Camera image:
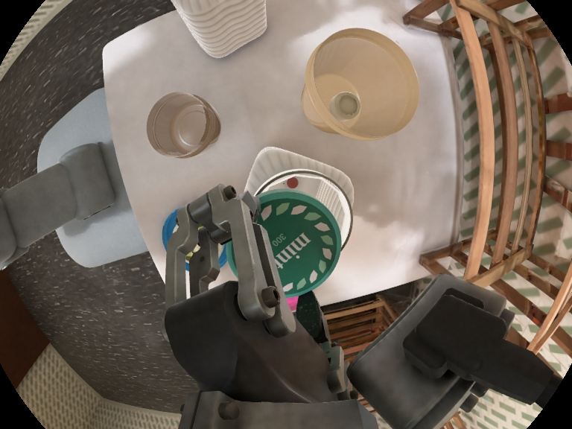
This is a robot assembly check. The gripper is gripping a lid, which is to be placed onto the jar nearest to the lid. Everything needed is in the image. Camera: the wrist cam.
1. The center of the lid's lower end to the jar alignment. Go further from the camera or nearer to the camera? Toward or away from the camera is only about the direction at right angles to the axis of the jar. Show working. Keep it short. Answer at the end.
Leading end at (283, 244), jar at (301, 225)
Gap along the axis ≈ 3.3 mm
Pushed straight on, it lands at (283, 242)
Its miss has a component of 11.4 px further from the camera
Scale that way ≈ 1.16 px/mm
Offset = 11.4 / 1.16 = 9.8 mm
Answer: nearer
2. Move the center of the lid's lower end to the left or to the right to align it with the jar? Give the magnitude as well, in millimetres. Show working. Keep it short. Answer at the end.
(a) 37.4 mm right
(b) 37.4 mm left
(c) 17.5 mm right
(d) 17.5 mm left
Leading end at (283, 244), jar at (301, 225)
Gap along the axis ≈ 3.3 mm
Pushed straight on, it lands at (283, 242)
Its miss has a component of 22.2 px to the left
Scale that way ≈ 1.27 px/mm
Offset = 22.2 / 1.27 = 17.5 mm
Answer: c
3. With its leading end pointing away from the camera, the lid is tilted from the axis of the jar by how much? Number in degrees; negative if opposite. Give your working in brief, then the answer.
Leading end at (283, 244)
10 mm back along its center line: (284, 249)
If it were straight, that would be at (284, 250)
The difference has a component of 0.3 px nearer to the camera
At about 1.2 px/mm, that's 0.3 / 1.2 = 0.2 mm
Its rear end leans asin(0.2 / 10) = 1° that way, so its leading end points further from the camera
Answer: 1
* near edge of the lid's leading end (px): (267, 190)
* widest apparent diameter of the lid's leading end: 110 px
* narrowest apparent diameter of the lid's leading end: 101 px
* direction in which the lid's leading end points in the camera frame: [-0.10, -0.27, 0.96]
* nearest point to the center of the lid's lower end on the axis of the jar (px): (302, 227)
